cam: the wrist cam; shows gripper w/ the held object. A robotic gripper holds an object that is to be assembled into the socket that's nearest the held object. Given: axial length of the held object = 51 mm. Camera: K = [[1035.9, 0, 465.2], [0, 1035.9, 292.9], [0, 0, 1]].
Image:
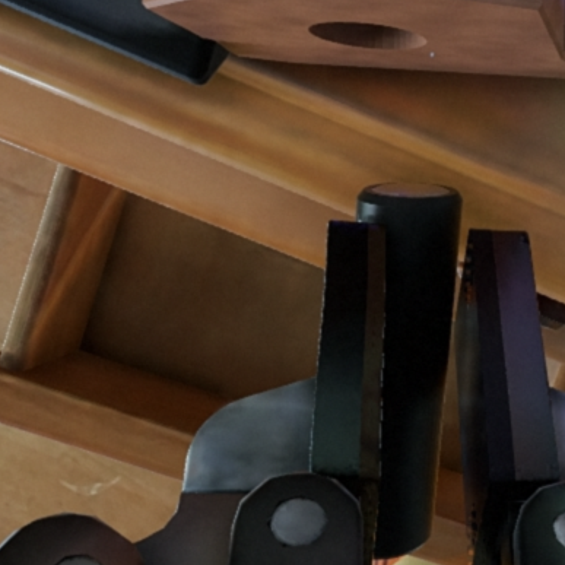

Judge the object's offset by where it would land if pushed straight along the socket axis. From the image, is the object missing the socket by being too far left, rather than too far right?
No
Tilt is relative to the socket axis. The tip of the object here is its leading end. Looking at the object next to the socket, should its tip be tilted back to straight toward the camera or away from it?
Its tip should be tilted back away from the camera.
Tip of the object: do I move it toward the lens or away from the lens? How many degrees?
Away from the lens, 14°
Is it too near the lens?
Yes
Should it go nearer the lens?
No
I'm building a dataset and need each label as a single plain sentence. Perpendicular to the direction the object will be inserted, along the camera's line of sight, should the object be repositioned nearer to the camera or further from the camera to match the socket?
It should be repositioned further from the camera.
